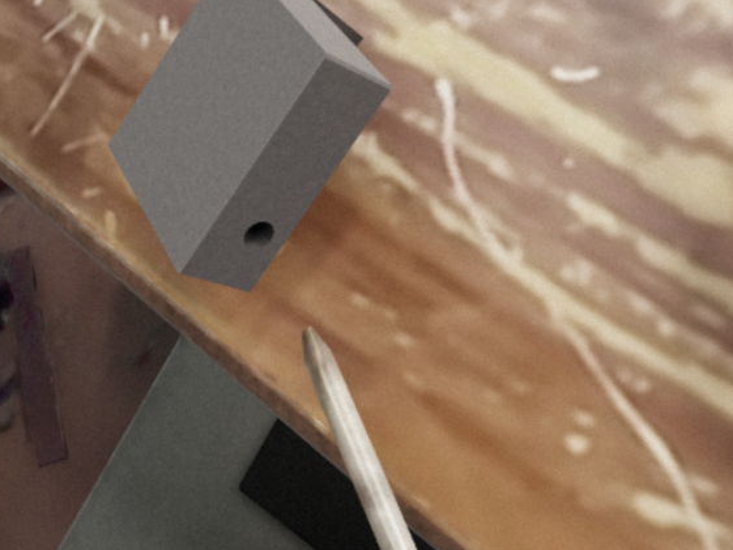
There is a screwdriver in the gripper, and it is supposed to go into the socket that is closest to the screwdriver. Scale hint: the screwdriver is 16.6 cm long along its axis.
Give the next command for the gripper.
Tilt the screwdriver's tail end 9° right and 17° closer to the camera, pivoting on its leading end. Move the screwdriver 0.0019 m right and 0.0014 m farther from the camera. Then slide it straight in.
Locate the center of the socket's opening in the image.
(258, 235)
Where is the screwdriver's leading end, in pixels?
(305, 329)
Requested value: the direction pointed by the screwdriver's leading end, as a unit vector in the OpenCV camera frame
[-0.42, -0.80, 0.43]
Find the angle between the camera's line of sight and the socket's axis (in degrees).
43°
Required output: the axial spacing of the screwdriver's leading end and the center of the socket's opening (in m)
0.0258 m
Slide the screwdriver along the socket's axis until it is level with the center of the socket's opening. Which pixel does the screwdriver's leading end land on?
(246, 236)
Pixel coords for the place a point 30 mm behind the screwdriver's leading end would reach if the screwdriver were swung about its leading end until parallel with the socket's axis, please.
(391, 462)
